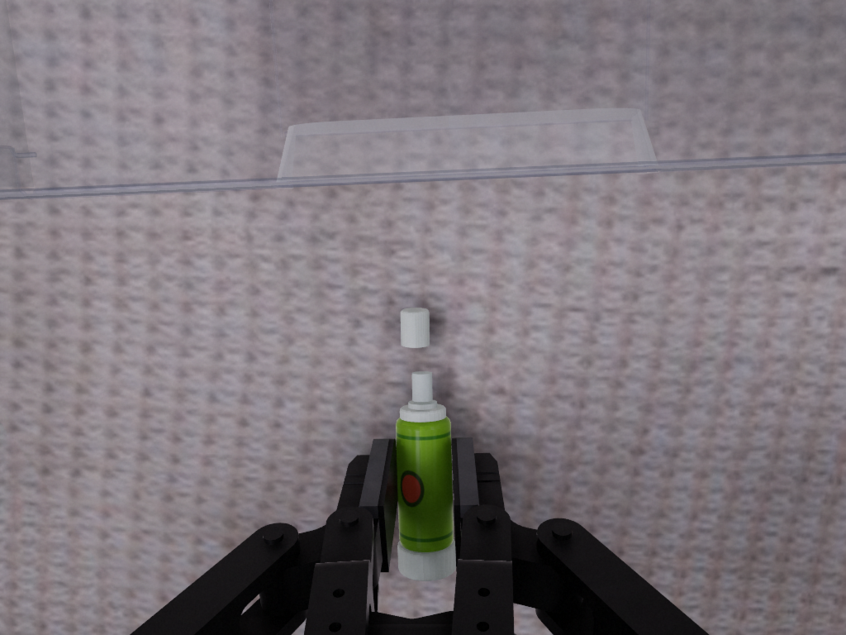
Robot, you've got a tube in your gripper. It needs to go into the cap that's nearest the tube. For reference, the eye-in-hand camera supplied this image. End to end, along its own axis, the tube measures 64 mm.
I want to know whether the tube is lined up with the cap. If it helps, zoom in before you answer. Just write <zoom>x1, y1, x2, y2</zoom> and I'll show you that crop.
<zoom>320, 290, 500, 470</zoom>
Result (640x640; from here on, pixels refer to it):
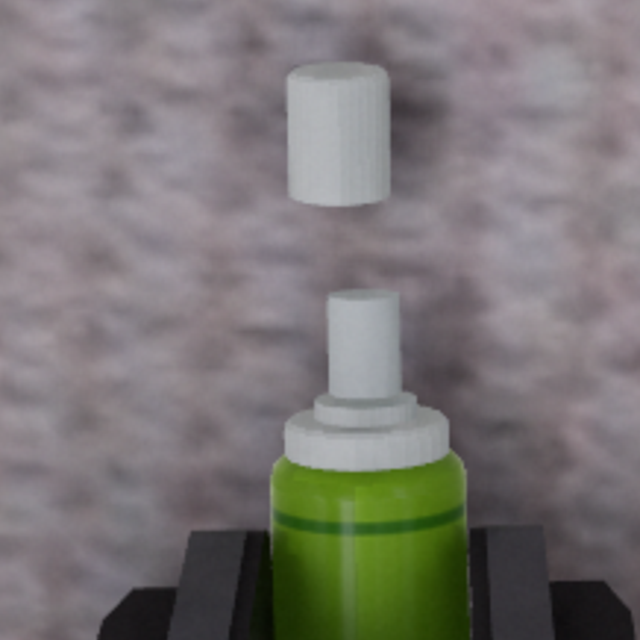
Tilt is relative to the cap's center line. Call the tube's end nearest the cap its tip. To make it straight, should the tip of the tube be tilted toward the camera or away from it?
The tip should be tilted 7° toward the camera.
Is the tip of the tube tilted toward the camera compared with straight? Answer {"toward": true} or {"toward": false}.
{"toward": false}
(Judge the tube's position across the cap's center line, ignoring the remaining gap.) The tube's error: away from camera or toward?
Toward the camera.
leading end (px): [363, 294]
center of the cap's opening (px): [339, 193]
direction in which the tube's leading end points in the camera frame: [-0.03, -1.00, -0.07]
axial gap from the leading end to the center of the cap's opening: 8.1 mm
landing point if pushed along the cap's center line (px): [361, 205]
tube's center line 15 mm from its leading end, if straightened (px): [365, 455]
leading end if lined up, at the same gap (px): [341, 280]
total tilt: 7°
